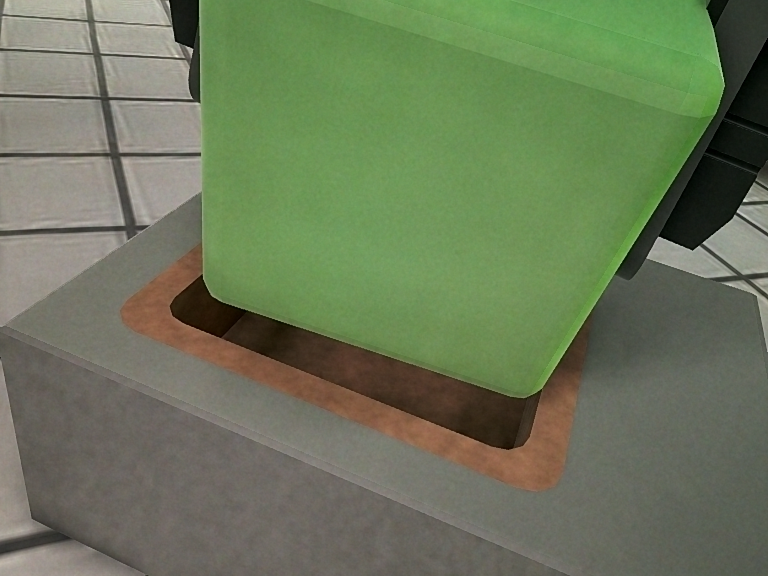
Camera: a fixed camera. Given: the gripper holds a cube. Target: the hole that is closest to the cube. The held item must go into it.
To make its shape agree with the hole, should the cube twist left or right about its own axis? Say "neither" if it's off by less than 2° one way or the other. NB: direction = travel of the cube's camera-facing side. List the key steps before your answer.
Across its lower end, its midline runs from [263, 202] to [544, 292]
Matched to the hole, that would run from [272, 190] to [541, 306]
So it's rolled about 8° right
Answer: left
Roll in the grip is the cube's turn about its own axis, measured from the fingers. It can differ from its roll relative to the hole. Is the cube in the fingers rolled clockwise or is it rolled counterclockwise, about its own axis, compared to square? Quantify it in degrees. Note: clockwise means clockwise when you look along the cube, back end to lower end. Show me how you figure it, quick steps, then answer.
Across its lower end, its midline runs from [263, 202] to [544, 292]
Square in the fingers, that would run from [272, 190] to [541, 306]
So it's rolled about 8° counterclockwise
Answer: 8° counterclockwise
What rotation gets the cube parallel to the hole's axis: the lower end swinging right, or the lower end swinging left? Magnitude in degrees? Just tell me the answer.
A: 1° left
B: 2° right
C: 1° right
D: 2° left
B
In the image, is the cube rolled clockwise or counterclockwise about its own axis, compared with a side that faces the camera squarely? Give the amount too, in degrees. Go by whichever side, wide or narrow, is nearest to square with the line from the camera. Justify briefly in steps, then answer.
Across its lower end, its midline runs from [263, 202] to [544, 292]
Square to the camera, that would run from [261, 206] to [545, 287]
So it's rolled about 3° clockwise
Answer: 3° clockwise
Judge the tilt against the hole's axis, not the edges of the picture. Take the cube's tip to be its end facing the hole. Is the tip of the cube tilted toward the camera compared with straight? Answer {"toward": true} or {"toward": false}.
{"toward": false}
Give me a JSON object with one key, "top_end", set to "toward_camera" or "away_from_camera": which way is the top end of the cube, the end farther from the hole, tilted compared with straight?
{"top_end": "toward_camera"}
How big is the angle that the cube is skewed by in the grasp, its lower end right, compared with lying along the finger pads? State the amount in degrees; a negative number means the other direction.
0
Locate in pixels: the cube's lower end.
[402, 246]
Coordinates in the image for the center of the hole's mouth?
[395, 285]
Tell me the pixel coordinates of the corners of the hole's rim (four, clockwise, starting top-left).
[156, 312], [315, 177], [574, 264], [524, 459]
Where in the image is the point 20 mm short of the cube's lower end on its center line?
[431, 147]
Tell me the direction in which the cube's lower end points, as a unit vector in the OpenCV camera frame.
[-0.18, 0.66, 0.72]
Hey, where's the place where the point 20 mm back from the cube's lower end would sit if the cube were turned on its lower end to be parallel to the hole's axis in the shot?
[429, 132]
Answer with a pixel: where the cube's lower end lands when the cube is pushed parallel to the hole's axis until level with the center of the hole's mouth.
[394, 284]
